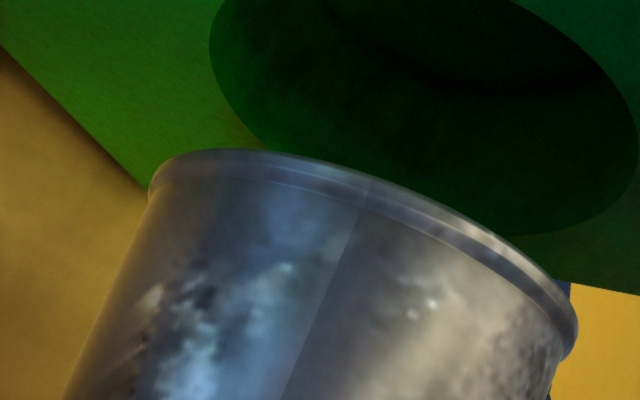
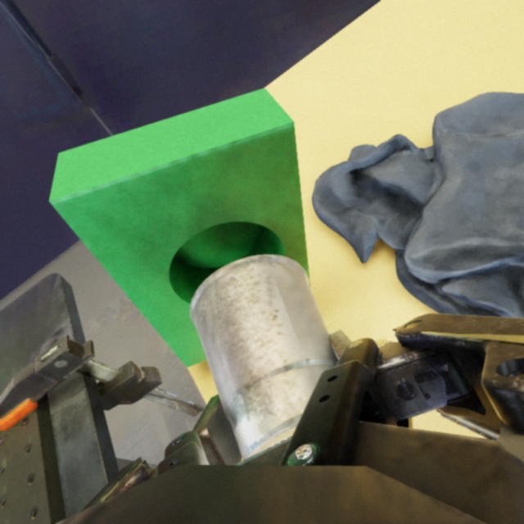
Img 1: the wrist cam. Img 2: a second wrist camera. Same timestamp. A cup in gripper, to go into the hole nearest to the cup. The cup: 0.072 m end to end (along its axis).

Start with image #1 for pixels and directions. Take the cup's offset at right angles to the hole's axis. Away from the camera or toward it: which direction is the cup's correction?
Toward the camera.
